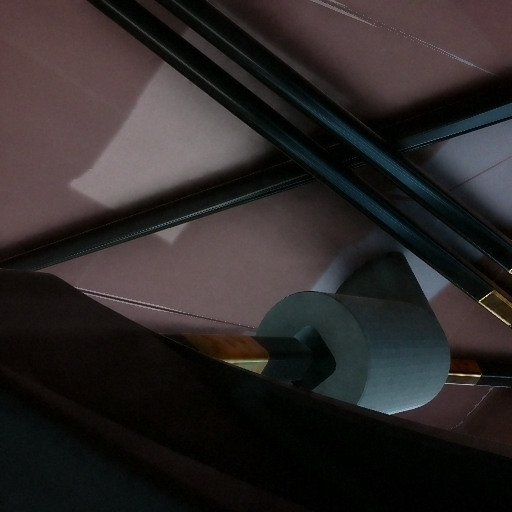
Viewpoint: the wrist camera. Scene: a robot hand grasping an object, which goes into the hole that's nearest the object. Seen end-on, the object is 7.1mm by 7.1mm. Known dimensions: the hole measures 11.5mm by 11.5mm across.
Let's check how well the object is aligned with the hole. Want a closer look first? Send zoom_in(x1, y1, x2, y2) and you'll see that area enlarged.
zoom_in(220, 290, 380, 450)
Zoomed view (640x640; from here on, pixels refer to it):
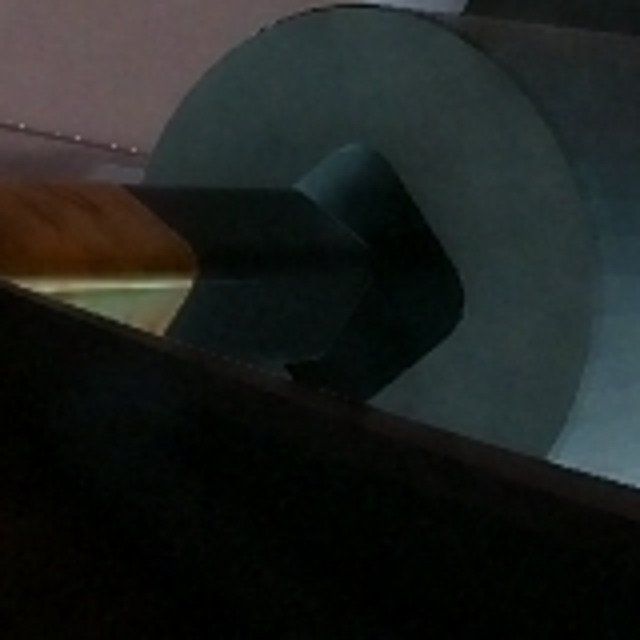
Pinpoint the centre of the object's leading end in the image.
(305, 273)
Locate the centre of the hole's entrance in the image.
(345, 279)
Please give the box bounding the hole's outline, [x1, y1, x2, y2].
[218, 123, 482, 435]
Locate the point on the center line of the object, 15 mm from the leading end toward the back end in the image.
(150, 278)
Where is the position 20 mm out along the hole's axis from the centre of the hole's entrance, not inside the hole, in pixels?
(111, 291)
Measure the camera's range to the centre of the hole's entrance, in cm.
12.6 cm
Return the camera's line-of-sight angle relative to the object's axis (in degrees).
28°
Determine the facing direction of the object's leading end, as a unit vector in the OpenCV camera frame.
[0.52, 0.13, 0.84]
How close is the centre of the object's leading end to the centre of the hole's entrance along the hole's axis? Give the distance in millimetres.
3 mm
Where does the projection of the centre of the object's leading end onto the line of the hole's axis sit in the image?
(310, 281)
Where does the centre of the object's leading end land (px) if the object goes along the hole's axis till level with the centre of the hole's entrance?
(340, 271)
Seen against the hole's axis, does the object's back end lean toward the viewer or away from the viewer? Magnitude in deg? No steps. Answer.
toward, 5°
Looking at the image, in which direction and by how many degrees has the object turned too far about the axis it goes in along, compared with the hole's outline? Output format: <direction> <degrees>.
counterclockwise 19
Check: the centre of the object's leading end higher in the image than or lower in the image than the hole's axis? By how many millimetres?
0 mm
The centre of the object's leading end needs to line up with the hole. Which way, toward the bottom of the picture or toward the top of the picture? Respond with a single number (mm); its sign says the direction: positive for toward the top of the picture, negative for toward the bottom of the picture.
0
